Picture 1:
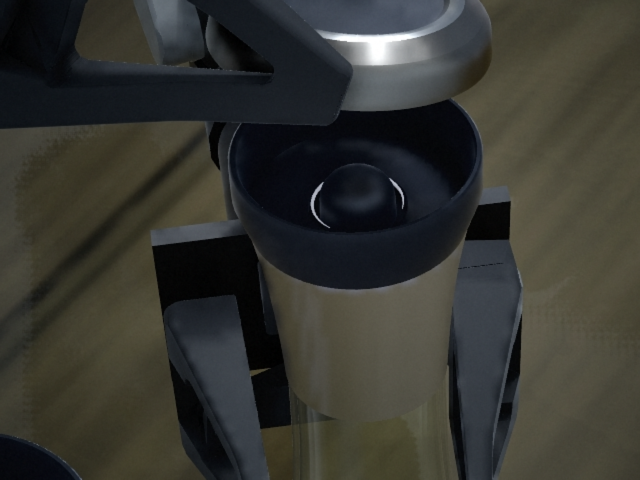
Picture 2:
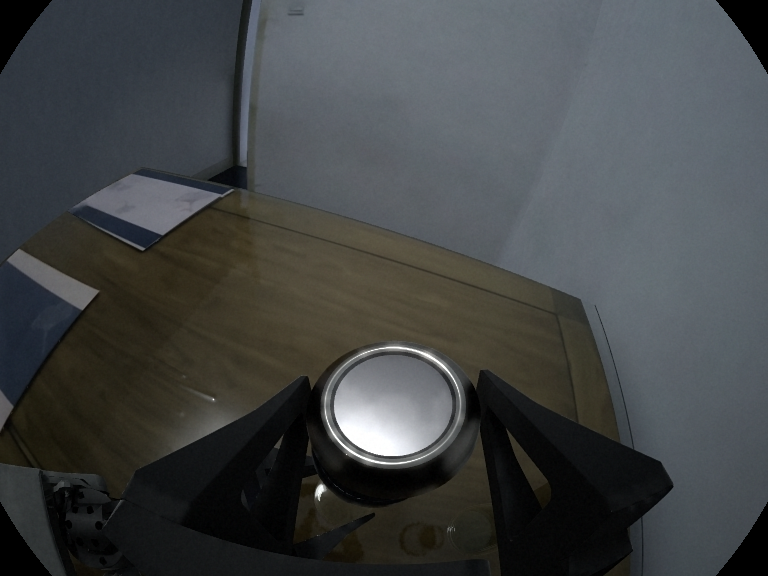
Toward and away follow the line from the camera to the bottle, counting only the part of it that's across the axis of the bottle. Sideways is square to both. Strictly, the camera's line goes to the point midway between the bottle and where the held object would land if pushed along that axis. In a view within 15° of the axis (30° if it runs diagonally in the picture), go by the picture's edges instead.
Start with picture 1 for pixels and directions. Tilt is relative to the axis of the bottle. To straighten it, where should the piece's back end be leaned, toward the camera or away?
It should be leaned toward the camera.
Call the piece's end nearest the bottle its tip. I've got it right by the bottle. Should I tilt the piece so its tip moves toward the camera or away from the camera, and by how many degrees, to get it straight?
Tip away from the camera, 12°
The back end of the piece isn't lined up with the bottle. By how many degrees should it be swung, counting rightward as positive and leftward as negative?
-7°
